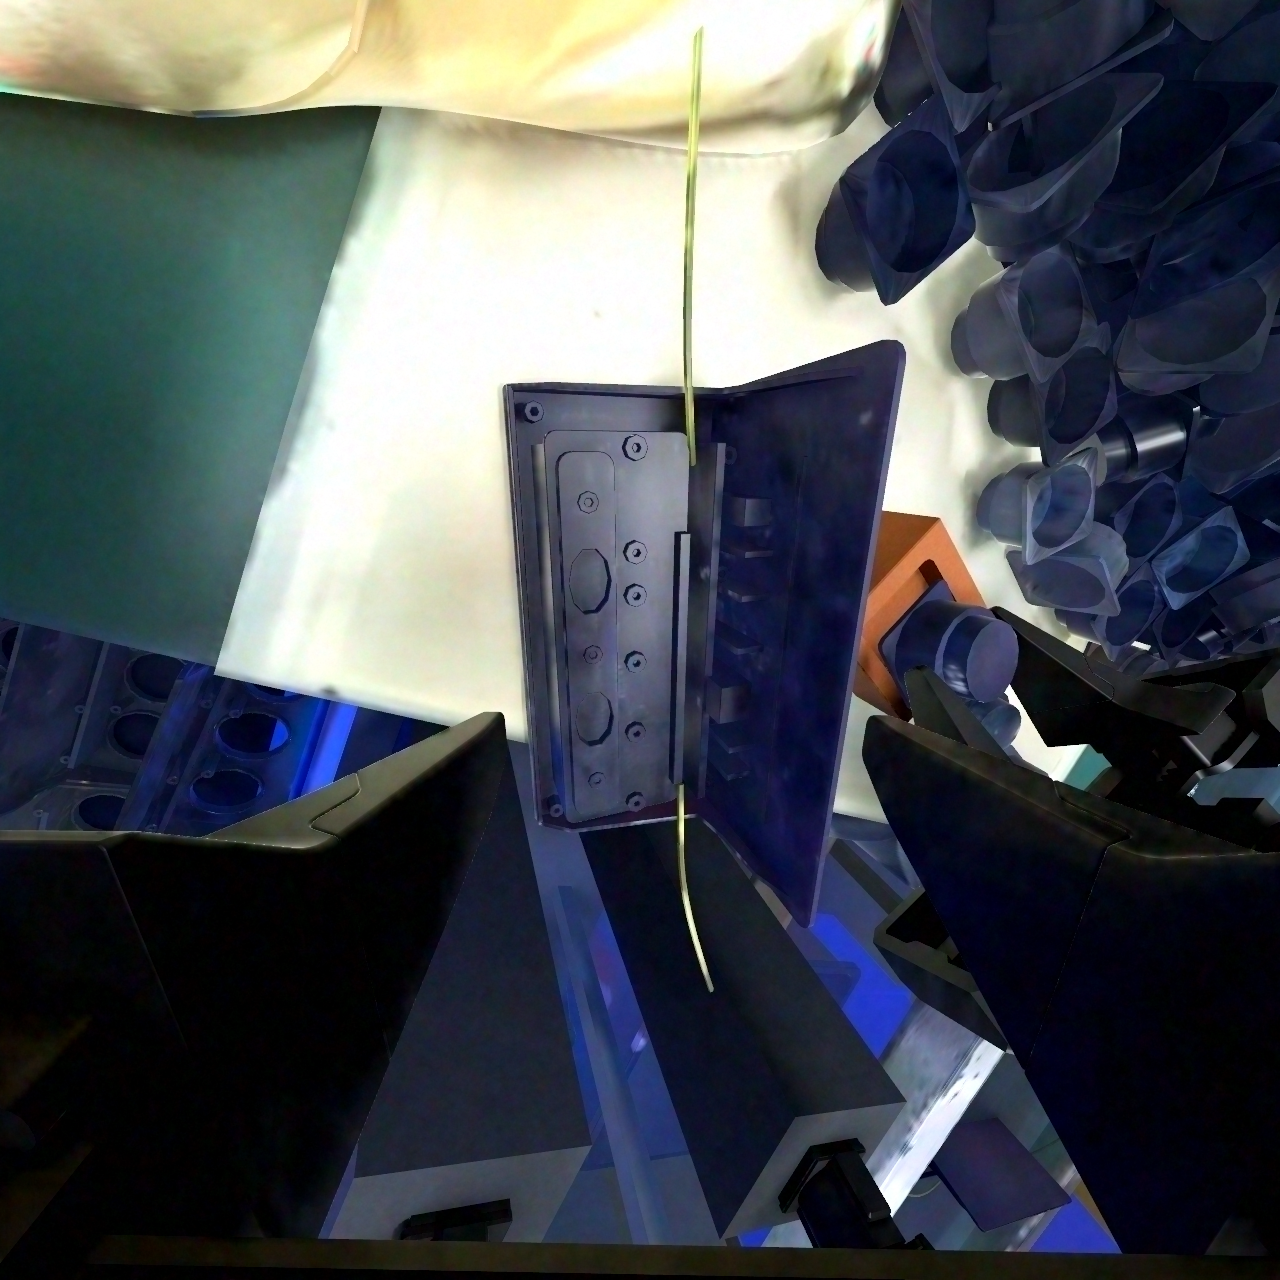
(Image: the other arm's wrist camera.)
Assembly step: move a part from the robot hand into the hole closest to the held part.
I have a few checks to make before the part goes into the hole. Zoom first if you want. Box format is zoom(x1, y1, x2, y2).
zoom(790, 510, 1070, 790)
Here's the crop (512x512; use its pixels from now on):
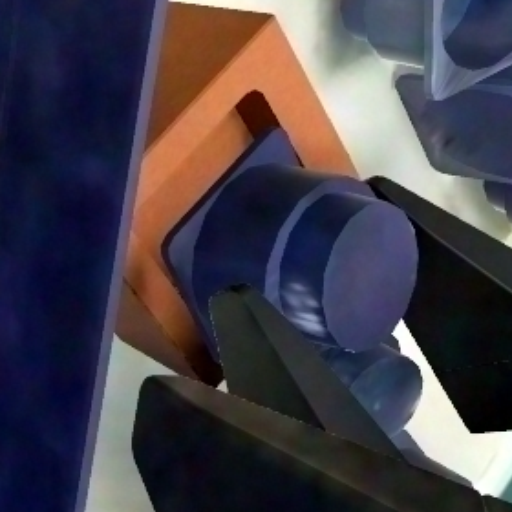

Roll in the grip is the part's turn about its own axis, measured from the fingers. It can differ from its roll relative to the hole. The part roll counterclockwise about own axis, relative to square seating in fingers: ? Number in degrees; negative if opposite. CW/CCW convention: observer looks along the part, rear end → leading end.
10.6

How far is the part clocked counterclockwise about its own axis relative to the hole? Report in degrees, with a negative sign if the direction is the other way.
-8.1

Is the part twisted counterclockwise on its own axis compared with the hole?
No

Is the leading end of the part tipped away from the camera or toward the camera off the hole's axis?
Toward

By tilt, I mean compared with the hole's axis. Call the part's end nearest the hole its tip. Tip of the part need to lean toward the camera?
No

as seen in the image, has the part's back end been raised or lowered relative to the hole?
it's been raised.

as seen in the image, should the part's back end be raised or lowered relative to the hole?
it should be lowered.

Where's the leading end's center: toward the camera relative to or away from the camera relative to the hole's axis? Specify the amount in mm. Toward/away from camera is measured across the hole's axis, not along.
Away, 3 mm

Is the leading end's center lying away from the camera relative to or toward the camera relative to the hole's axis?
Away
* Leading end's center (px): (245, 248)
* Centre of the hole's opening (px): (229, 211)
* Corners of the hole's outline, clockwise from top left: (256, 82), (324, 201), (204, 328), (125, 222)
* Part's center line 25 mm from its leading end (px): (352, 273)
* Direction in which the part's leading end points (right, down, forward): [-0.42, -0.21, 0.88]
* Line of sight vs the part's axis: 55.6 degrees
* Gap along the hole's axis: 6 mm
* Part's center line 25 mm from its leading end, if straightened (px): (342, 286)
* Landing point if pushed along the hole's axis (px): (225, 240)
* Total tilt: 8.1 degrees
